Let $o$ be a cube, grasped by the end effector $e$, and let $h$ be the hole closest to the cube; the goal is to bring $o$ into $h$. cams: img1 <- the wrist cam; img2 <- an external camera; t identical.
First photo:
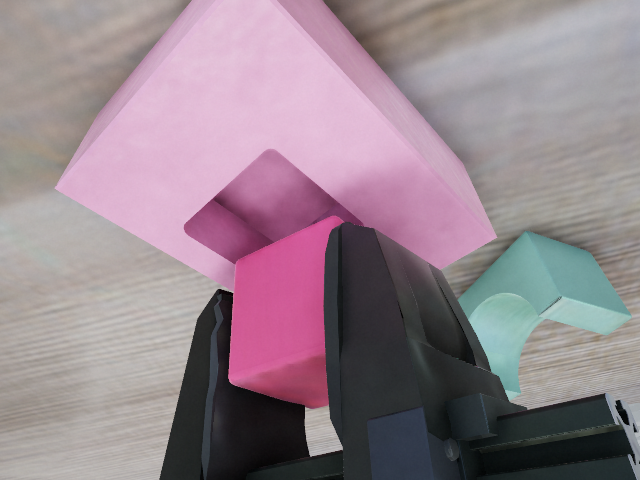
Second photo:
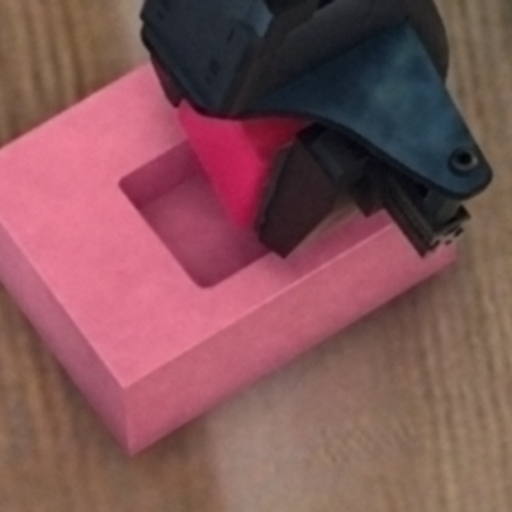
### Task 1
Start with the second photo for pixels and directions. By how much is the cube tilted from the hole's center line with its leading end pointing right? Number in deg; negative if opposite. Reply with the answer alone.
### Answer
-12
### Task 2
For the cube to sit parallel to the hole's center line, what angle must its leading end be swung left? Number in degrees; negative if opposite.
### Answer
-12
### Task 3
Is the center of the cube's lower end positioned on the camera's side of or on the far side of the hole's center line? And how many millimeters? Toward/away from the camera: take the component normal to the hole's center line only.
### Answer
Far side, 8.4 mm
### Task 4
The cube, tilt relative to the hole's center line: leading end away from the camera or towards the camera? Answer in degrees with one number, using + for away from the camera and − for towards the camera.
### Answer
+2
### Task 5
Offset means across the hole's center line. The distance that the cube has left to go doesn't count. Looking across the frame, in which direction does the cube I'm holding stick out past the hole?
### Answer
To the right.
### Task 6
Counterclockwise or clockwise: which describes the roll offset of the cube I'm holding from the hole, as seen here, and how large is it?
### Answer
Clockwise, 7°.
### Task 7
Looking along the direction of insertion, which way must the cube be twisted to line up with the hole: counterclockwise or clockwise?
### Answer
counterclockwise
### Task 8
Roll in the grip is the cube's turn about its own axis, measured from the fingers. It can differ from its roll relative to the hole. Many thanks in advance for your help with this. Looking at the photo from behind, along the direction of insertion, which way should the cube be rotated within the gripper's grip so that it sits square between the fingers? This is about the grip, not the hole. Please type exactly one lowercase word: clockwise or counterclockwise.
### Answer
counterclockwise
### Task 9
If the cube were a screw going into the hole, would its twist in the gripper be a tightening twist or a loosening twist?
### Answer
It would be a tightening twist of 10 degrees.
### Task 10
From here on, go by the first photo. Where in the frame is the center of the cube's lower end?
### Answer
[319, 264]
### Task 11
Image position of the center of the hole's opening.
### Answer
[275, 229]
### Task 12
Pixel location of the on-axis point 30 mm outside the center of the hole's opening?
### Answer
[272, 336]
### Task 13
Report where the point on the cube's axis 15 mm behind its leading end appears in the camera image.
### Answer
[322, 321]
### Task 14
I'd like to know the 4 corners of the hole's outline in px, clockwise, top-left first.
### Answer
[176, 228], [270, 145], [371, 230], [279, 291]
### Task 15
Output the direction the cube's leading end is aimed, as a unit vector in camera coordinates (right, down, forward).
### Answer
[-0.05, -0.83, 0.56]
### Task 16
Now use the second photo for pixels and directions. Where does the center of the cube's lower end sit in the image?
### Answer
[269, 150]
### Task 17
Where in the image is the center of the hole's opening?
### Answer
[224, 198]
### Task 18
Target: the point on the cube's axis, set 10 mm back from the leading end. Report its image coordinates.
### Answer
[278, 128]
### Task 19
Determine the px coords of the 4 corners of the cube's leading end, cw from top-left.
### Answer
[173, 114], [303, 68], [365, 187], [234, 234]
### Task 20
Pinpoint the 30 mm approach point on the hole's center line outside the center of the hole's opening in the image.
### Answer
[220, 127]
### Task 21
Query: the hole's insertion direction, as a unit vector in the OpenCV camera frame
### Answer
[0.06, 0.44, 0.90]
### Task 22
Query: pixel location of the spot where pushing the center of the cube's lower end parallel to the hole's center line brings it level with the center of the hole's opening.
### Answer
[269, 160]
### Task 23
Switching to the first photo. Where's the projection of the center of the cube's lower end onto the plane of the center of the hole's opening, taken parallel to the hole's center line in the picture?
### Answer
[318, 251]
